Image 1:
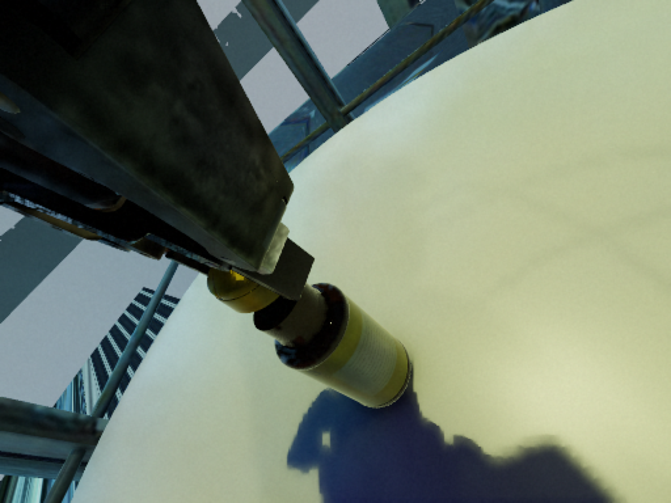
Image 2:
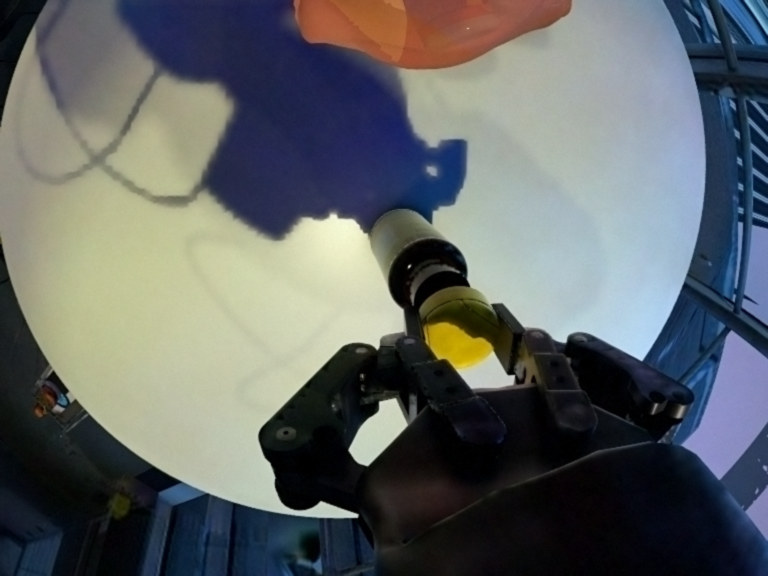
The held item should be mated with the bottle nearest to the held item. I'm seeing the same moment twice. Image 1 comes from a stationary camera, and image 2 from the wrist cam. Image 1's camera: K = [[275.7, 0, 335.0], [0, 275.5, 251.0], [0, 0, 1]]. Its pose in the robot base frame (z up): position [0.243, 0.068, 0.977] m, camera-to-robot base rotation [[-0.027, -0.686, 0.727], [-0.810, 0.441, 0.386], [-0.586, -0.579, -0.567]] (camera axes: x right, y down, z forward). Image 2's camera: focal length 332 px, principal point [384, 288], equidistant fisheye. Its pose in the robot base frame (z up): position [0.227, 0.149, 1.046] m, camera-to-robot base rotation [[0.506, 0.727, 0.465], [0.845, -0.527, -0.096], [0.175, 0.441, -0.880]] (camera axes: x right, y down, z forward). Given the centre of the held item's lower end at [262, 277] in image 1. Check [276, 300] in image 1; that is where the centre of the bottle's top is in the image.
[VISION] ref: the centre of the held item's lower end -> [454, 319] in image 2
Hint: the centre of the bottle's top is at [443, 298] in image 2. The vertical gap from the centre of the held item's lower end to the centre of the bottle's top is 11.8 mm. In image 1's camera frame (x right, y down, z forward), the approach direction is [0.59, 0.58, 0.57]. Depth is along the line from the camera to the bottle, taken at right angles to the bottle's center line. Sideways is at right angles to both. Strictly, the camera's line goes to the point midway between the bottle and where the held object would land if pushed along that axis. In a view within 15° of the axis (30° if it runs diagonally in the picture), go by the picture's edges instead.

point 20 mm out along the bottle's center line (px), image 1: [245, 279]
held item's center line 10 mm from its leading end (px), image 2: [458, 331]
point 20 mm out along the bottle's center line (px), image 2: [456, 318]
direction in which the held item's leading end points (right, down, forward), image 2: [-0.02, -0.52, 0.85]
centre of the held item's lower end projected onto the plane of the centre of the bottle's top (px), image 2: [446, 307]
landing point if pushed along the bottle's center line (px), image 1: [279, 289]
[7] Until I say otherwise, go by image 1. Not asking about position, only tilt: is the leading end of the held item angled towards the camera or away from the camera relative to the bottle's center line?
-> away
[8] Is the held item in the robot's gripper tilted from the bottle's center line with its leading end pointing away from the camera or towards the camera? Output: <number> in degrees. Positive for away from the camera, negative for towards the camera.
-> 7.5
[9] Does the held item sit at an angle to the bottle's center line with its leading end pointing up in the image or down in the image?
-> down
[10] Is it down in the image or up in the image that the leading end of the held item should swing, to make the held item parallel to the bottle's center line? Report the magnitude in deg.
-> 6.8 degrees up
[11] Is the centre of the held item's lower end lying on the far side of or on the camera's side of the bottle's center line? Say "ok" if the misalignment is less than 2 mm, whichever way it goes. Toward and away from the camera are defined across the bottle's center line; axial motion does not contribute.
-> far side
